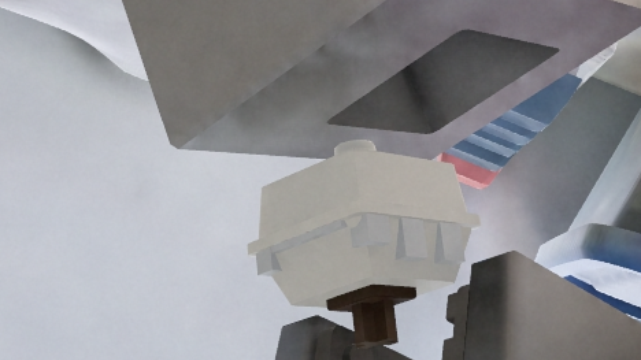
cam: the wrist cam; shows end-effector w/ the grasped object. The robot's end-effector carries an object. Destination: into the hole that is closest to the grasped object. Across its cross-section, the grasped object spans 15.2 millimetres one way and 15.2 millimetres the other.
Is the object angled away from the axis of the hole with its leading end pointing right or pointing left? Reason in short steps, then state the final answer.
Leading end at (354, 145)
10 mm back along its center line: (366, 251)
If it were straight, that would be at (392, 244)
The difference has a component of 27.2 px left
At about 11.31 px/mm, that's 27.2 / 11.31 = 2.4 mm
Its rear end leans asin(2.4 / 10) = 14° that way, so its leading end points right
Final answer: Right
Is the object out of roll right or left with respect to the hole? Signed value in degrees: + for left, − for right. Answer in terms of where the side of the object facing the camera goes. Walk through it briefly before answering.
Across its leading end, its midline runs from (339, 142) to (369, 147)
Matched to the hole, that would run from (341, 141) to (367, 148)
So it's rolled about 7° left
Final answer: 7
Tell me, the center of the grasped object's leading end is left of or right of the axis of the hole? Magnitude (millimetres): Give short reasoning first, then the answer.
Leading end at (354, 145), hole at (445, 85)
Gap along the axis ≈ 2.2 mm
Pushed straight in, it lands at (346, 123)
Its miss has a component of 106.6 px left
Scale that way ≈ 10.88 px/mm
Offset = 106.6 / 10.88 = 9.8 mm
Final answer: Left, 9.8 mm
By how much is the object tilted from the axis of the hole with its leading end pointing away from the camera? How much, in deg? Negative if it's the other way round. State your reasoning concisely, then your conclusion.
If it were straight, the object would be seen about 71° from end-on
It's seen about 73° from end-on
Its rear end leans 73 - 71 = 2° away from the camera, so its leading end points toward the camera
Final answer: -2
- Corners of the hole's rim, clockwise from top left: (322, 123), (462, 28), (563, 49), (431, 134)
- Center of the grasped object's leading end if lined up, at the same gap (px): (454, 106)
